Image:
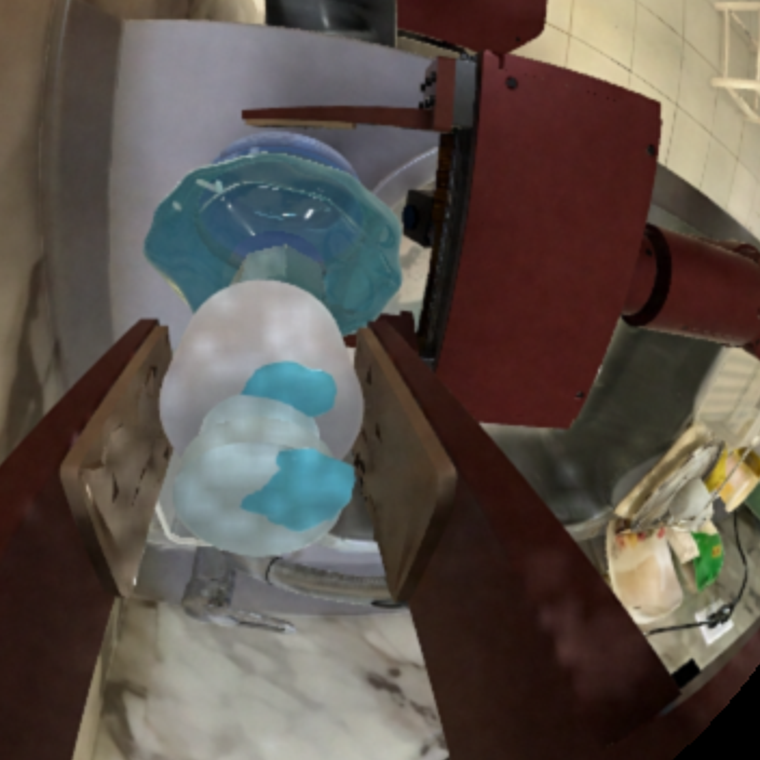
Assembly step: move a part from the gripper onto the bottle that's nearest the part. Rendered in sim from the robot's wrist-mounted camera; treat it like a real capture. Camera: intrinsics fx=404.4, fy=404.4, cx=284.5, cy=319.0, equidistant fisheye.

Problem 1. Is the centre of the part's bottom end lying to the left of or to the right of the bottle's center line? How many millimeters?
left, 2.4 mm
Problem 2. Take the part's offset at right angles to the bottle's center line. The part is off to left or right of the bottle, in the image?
Left
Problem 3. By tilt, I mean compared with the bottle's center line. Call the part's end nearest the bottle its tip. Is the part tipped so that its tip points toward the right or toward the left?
Its tip points toward the left.
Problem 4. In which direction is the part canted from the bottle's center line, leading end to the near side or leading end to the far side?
far side
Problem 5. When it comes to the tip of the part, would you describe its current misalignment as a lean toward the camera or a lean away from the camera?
Away
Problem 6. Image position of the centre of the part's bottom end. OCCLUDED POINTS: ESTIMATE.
(262, 358)
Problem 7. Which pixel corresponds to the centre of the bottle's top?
(276, 328)
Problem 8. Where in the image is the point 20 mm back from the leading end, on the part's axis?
(261, 418)
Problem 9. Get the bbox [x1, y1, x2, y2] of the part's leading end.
[183, 279, 342, 424]
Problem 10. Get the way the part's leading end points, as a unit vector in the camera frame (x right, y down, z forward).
[-0.03, -0.36, 0.93]
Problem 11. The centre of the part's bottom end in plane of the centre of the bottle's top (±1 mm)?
no
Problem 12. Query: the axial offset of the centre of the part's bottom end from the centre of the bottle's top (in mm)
11.9 mm
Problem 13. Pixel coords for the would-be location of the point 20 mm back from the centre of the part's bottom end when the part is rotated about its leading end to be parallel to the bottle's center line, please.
(256, 430)
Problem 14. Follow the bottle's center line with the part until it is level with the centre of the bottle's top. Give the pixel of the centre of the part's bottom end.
(265, 328)
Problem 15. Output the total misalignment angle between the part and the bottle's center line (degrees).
7 deg
